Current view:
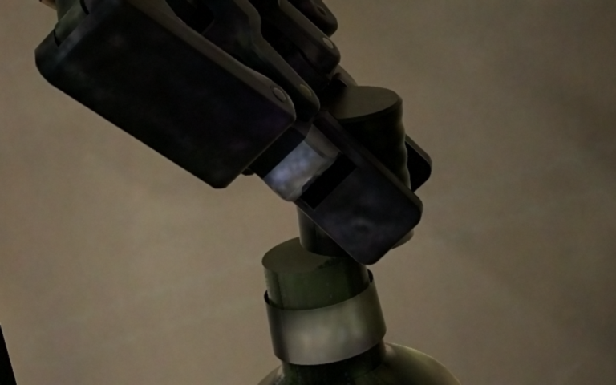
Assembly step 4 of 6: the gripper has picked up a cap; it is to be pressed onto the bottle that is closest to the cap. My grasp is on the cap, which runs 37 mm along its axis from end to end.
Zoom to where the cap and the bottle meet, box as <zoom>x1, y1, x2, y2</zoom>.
<zoom>200, 0, 580, 380</zoom>
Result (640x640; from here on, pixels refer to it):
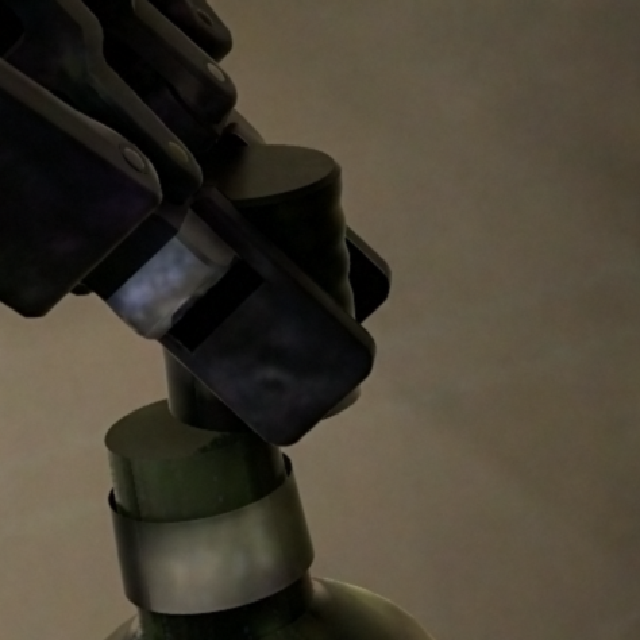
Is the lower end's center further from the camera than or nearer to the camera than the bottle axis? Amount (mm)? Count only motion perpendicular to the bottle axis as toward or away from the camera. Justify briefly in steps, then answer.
Lower end at (265, 396), bottle at (187, 424)
Gap along the axis ≈ 4.8 mm
Pushed straight on, it lands at (271, 424)
Its miss has a component of 17.1 px nearer to the camera
Scale that way ≈ 2.28 px/mm
Offset = 17.1 / 2.28 = 7.5 mm
Answer: Nearer, 7.5 mm
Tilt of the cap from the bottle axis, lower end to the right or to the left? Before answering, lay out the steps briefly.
Lower end at (265, 396)
30 mm back along its center line: (246, 217)
If it were straight, that would be at (229, 220)
The difference has a component of 17.6 px to the right
At about 6.42 px/mm, that's 17.6 / 6.42 = 2.7 mm
Its back end leans asin(2.7 / 30) = 5° that way, so its lower end points to the left
Answer: Left
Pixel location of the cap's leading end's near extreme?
(273, 430)
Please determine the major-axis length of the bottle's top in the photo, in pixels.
168 px
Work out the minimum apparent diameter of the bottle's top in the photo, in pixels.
61 px
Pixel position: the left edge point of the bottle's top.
(103, 441)
